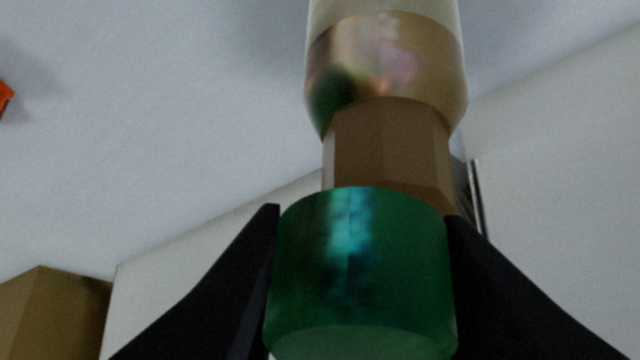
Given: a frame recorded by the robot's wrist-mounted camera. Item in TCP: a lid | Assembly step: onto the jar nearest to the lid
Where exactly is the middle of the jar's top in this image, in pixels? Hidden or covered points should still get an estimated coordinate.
[387, 214]
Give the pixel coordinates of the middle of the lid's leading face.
[361, 236]
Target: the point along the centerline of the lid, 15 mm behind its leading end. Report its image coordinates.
[361, 311]
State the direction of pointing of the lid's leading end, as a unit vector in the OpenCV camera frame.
[0.05, -0.79, 0.61]
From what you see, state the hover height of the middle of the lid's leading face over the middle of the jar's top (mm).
6
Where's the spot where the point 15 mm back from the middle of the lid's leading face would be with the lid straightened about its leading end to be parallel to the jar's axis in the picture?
[362, 315]
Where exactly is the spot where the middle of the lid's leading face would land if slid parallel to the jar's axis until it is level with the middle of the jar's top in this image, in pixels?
[360, 207]
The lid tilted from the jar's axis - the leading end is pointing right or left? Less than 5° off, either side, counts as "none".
none
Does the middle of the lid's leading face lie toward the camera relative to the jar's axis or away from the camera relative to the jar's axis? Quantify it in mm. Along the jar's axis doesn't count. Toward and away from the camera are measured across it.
3 mm toward
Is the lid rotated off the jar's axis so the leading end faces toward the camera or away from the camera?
Away
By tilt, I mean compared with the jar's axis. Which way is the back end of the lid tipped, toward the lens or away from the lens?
Toward the lens
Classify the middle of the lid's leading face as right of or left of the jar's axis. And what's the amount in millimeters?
5 mm left
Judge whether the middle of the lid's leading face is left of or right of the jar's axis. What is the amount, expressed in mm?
5 mm left
